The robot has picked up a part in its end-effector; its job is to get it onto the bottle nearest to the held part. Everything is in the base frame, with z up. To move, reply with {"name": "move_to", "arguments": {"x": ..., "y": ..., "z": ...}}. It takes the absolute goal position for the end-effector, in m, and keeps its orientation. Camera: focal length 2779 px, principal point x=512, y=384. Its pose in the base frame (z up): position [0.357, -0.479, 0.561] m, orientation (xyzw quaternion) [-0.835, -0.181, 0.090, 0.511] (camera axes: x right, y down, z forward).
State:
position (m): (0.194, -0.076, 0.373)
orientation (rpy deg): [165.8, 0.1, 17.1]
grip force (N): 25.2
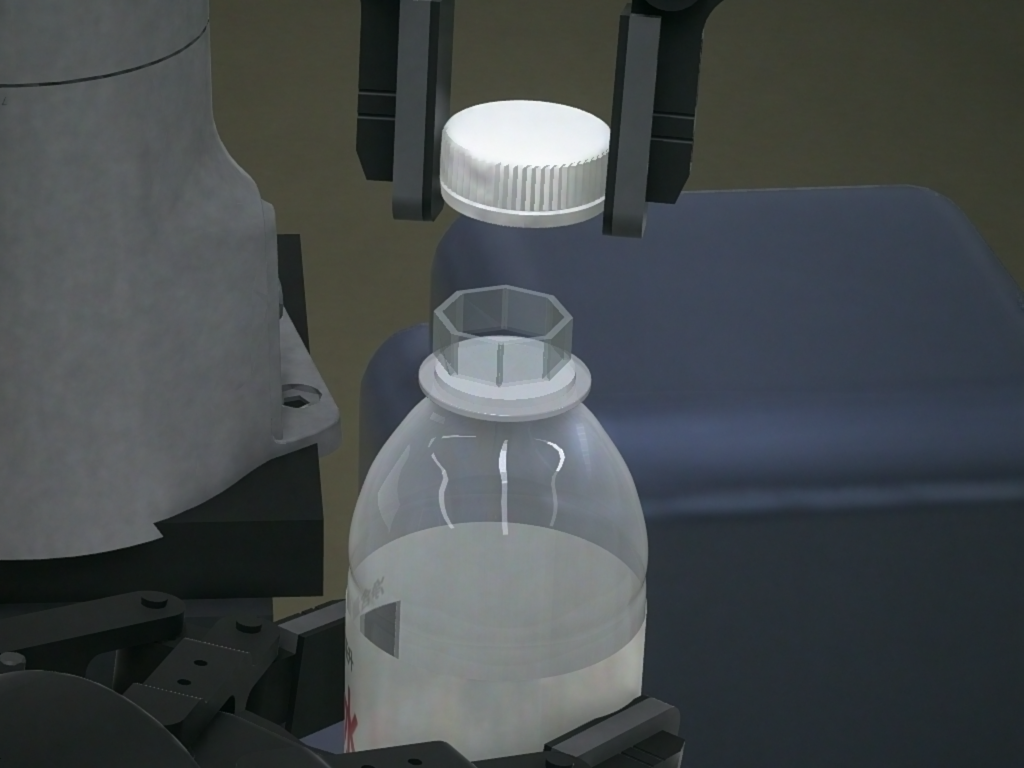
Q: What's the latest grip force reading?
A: 25.2 N
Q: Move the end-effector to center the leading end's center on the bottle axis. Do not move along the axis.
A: {"name": "move_to", "arguments": {"x": 0.190, "y": -0.074, "z": 0.373}}
